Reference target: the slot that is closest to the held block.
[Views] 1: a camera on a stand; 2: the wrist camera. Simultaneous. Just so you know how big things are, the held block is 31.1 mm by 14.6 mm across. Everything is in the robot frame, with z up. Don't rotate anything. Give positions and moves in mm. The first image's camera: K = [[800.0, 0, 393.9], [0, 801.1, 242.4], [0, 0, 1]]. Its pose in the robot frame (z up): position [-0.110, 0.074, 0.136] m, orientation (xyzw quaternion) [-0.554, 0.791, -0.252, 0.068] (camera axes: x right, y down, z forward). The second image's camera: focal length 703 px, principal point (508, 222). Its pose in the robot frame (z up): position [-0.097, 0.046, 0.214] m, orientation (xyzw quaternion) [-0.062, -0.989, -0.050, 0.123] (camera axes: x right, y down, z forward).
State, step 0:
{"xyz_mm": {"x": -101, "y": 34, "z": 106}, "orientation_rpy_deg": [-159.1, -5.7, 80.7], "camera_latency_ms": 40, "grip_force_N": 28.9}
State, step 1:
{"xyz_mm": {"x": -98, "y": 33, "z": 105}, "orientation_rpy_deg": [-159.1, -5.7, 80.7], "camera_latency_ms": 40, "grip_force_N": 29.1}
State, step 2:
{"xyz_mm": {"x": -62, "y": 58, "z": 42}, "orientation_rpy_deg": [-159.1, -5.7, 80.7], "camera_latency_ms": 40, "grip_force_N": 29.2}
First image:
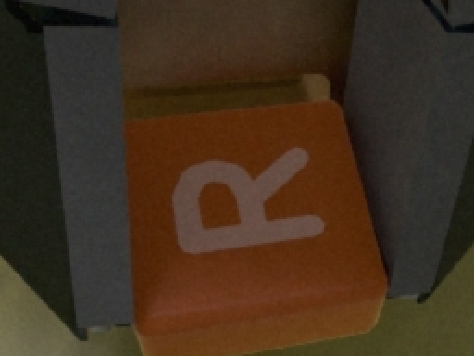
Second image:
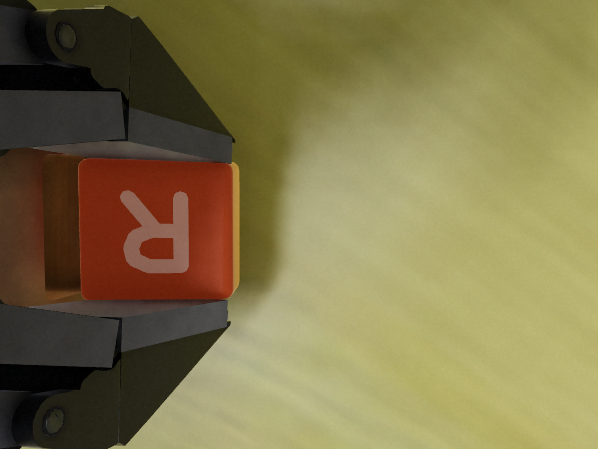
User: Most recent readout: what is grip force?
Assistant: 29.2 N
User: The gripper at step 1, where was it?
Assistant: {"x": -98, "y": 33, "z": 105}
